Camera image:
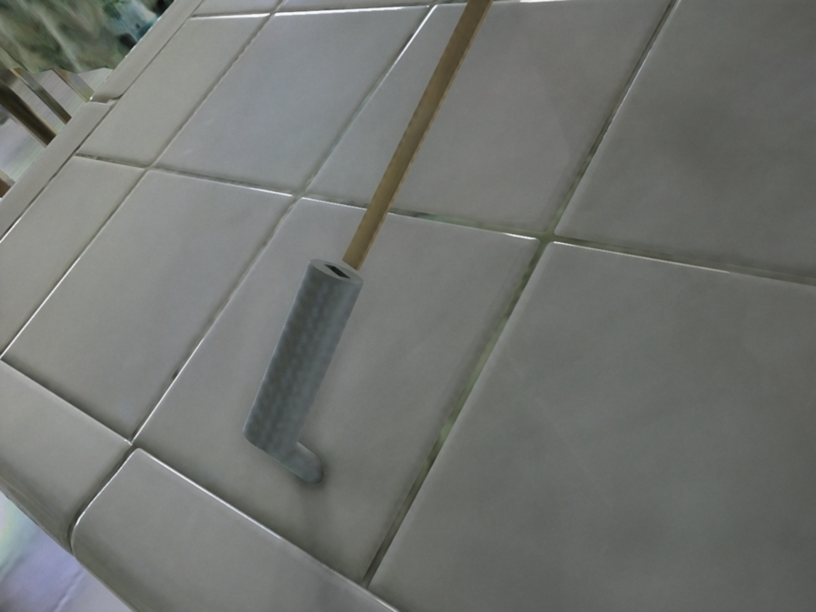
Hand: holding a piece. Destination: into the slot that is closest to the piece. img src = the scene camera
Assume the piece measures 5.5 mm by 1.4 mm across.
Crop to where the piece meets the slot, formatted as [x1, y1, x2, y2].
[270, 150, 430, 310]
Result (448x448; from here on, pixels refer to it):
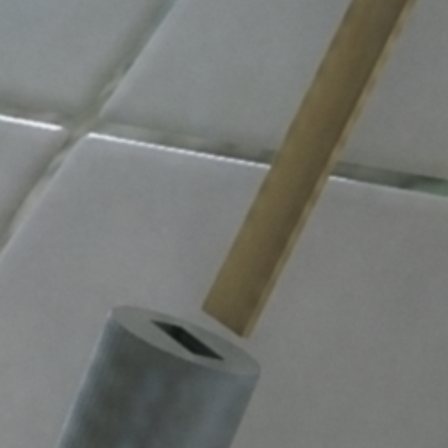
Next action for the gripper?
Tilt the piece's back end 3.8° left, pivoting on its leading end. Turn it 14.0° clockwise, as seen from its back end. Shift the piece 3 mm left and 3 mm away from the camera. Then slide it straight in.
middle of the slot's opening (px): [186, 339]
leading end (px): [224, 323]
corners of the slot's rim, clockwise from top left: [147, 319], [180, 326], [226, 361], [193, 354]
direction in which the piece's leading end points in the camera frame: [-0.45, 0.86, 0.24]
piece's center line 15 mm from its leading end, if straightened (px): [287, 169]
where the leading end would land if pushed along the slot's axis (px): [210, 356]
